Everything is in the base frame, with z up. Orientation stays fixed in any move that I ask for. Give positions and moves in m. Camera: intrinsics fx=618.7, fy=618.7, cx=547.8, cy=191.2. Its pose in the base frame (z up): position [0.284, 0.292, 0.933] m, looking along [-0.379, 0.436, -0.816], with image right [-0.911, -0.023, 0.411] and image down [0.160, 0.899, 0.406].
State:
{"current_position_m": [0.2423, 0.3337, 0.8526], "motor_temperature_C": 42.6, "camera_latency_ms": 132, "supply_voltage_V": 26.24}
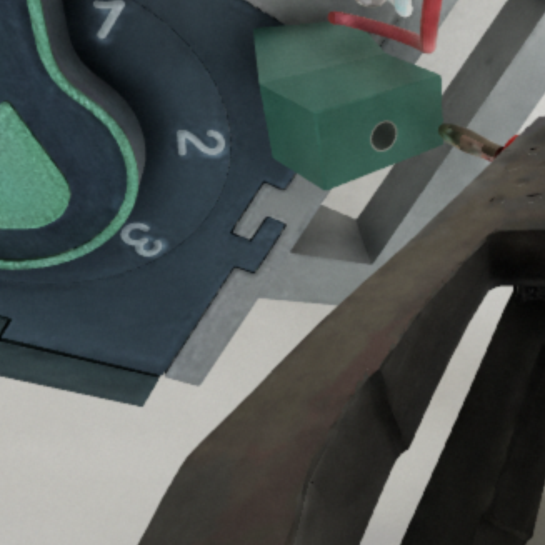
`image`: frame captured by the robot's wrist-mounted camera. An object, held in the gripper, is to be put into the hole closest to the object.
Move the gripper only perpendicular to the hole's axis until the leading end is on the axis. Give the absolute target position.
[0.2524, 0.3327, 0.8576]
